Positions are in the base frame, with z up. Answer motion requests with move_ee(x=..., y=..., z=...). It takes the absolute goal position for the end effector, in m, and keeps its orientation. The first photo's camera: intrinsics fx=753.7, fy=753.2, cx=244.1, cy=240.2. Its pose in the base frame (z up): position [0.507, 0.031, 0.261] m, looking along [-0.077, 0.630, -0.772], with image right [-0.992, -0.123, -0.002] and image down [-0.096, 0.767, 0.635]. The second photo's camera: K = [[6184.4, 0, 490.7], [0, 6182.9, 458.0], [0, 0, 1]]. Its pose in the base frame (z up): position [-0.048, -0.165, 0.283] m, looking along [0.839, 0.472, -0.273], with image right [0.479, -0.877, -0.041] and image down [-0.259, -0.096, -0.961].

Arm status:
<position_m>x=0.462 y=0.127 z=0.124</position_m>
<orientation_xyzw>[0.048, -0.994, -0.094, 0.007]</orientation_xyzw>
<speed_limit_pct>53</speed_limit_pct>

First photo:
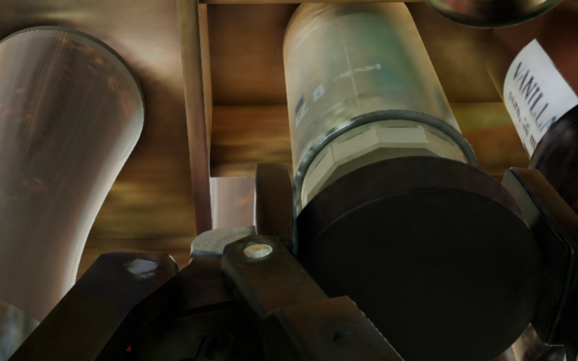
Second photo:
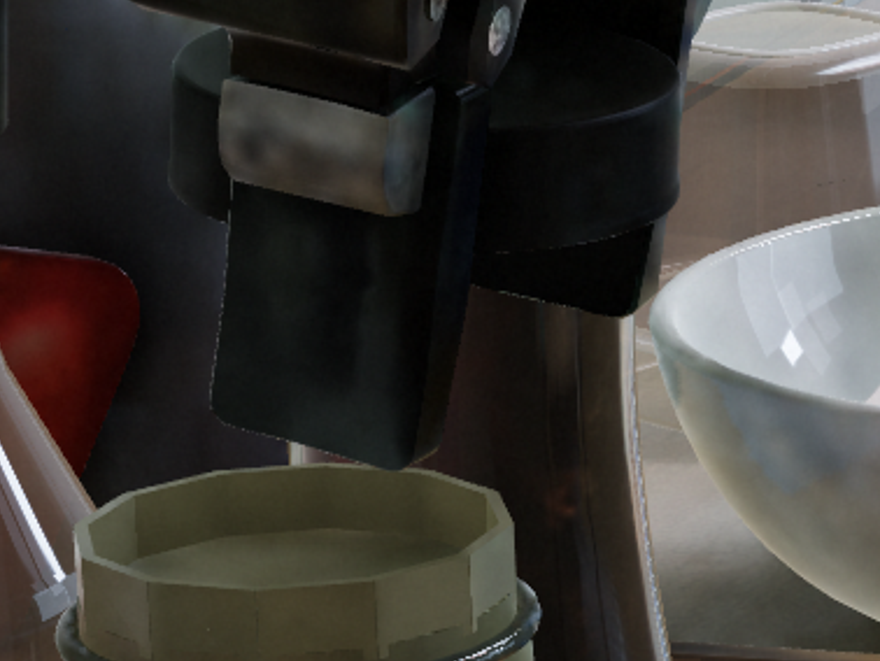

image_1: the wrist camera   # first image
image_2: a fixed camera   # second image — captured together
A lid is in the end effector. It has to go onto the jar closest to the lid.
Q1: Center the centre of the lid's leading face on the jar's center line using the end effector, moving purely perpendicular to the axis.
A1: move_ee(x=0.456, y=0.140, z=0.124)
